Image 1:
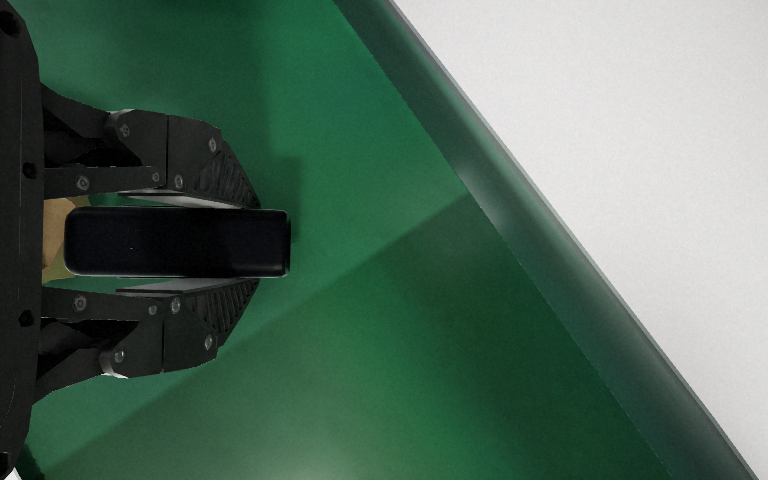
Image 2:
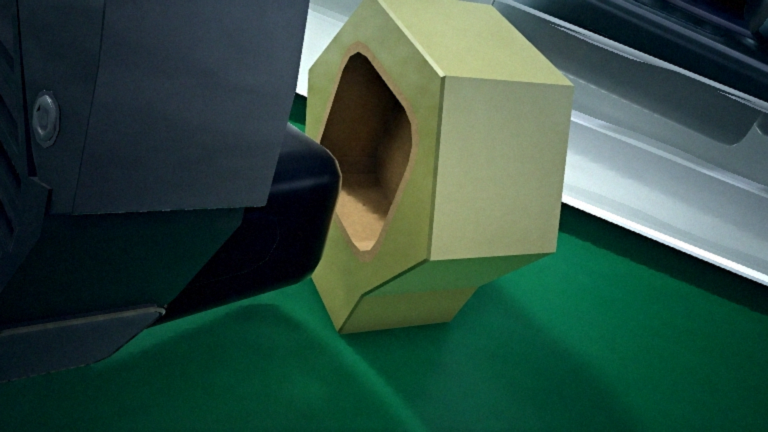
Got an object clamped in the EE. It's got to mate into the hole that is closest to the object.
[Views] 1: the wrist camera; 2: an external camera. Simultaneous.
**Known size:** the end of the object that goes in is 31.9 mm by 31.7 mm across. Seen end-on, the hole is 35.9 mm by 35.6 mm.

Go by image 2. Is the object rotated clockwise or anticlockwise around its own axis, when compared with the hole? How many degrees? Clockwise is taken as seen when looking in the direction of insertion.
anticlockwise, 9°
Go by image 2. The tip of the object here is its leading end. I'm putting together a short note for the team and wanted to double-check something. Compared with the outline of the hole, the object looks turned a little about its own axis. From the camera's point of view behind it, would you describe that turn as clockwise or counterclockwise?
Counterclockwise
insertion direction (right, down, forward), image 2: [0.87, -0.03, 0.50]
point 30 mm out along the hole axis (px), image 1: (105, 253)
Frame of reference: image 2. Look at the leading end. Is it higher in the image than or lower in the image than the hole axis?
lower
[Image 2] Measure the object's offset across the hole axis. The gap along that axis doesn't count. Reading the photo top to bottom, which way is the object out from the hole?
Toward the bottom
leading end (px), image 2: (294, 191)
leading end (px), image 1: (83, 241)
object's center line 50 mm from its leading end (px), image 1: (192, 243)
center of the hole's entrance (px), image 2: (359, 151)
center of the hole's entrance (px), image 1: (37, 231)
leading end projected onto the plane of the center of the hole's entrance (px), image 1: (54, 231)
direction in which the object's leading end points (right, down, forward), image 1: [-1.00, -0.02, -0.06]
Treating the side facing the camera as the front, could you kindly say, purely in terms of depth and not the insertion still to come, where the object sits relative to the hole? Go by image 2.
Behind it
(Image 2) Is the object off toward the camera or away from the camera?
away from the camera
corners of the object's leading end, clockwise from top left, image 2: (268, 104), (353, 163), (320, 279), (245, 214)
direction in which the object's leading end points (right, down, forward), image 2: [0.68, -0.16, 0.71]
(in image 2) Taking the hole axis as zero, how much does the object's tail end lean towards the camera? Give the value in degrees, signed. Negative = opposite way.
17
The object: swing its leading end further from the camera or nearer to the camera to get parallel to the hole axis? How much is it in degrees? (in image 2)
nearer, 17°
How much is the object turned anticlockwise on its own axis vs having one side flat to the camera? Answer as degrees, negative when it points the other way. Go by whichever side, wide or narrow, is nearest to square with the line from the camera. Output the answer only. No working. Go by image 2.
-36
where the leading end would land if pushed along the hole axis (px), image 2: (350, 190)
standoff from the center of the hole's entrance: 13.5 mm
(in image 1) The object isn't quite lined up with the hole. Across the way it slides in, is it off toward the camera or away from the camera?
away
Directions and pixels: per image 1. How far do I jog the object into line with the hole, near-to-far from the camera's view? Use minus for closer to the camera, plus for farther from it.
-9.5 mm
